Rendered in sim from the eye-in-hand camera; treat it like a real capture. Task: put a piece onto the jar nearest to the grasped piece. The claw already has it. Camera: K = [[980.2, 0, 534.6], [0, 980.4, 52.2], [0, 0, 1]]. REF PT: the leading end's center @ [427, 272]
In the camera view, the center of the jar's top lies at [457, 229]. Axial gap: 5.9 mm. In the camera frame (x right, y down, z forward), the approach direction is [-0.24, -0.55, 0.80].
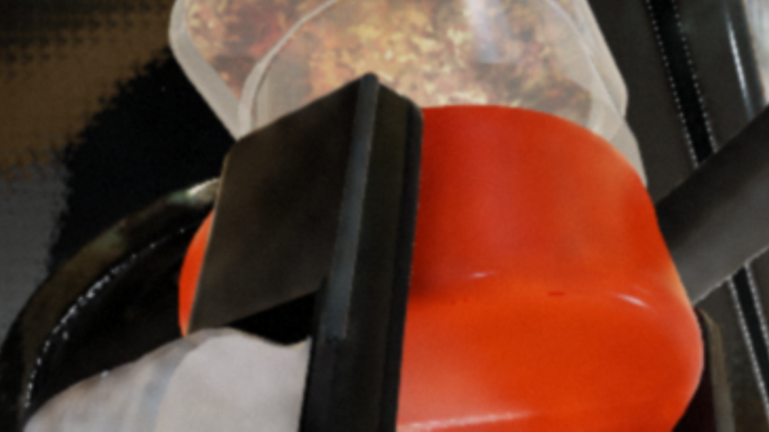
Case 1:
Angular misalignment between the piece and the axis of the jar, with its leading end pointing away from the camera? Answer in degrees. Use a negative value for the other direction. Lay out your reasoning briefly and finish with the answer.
Leading end at [427, 272]
20 mm back along its center line: [458, 422]
If it were straight, that would be at [455, 409]
The difference has a component of 14.2 px farther from the camera
At about 5.73 px/mm, that's 14.2 / 5.73 = 2.5 mm
Its tail end leans asin(2.5 / 20) = 7° that way, so its leading end points closer to the camera
=> -7
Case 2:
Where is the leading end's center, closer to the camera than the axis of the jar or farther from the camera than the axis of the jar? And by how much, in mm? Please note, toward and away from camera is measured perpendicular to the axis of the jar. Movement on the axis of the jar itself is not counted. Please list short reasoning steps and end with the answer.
Leading end at [427, 272], jar at [457, 229]
Gap along the axis ≈ 5.9 mm
Pushed straight on, it lands at [420, 238]
Its miss has a component of 0.5 px farther from the camera
Scale that way ≈ 5.64 px/mm
Offset = 0.5 / 5.64 = 0.1 mm
=> Farther, 0.1 mm
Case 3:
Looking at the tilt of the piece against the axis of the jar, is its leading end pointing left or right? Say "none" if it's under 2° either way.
none
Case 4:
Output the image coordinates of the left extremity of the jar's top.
[257, 278]
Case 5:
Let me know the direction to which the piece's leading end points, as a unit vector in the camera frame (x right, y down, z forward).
[-0.25, -0.64, 0.73]
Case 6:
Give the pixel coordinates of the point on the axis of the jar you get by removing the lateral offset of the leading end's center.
[465, 262]
